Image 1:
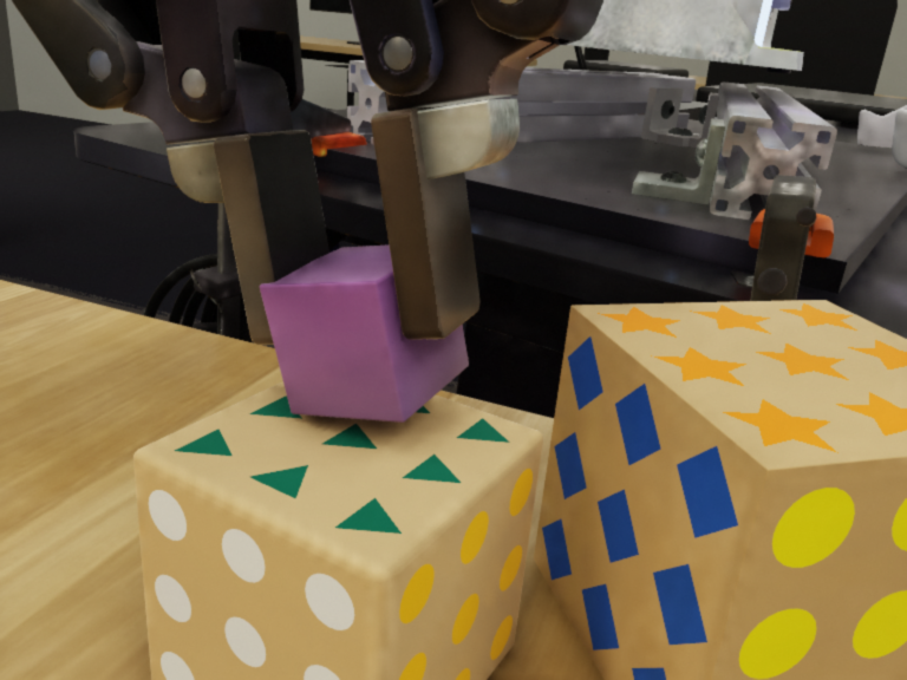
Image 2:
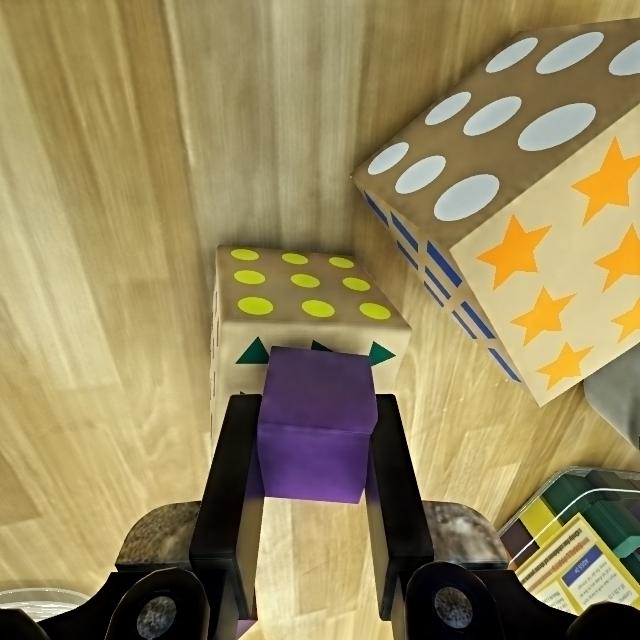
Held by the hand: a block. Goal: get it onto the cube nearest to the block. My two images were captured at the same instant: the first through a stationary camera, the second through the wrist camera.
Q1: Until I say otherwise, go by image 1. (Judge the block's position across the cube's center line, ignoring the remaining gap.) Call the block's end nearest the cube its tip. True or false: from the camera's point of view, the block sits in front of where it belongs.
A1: False
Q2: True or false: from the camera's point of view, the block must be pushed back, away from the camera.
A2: False
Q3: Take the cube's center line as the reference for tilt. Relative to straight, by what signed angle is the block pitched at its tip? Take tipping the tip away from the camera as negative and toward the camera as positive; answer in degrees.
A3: +4°
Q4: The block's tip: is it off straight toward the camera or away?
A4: Toward, by 4°.
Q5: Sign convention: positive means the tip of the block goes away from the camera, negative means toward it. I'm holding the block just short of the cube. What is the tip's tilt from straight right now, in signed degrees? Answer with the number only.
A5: -4
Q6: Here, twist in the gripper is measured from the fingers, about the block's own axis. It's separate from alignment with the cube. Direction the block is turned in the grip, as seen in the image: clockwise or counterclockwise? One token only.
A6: clockwise
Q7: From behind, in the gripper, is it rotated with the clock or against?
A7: with
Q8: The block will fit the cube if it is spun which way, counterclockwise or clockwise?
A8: clockwise
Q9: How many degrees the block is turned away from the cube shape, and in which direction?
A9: 4° counterclockwise
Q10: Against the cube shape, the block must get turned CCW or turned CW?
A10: CW
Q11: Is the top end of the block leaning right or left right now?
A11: Left
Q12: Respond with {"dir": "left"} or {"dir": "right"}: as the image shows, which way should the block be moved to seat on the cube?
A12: {"dir": "left"}
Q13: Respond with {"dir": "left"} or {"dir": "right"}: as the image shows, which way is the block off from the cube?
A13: {"dir": "right"}
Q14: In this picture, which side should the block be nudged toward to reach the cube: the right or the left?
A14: It should be nudged toward the left.
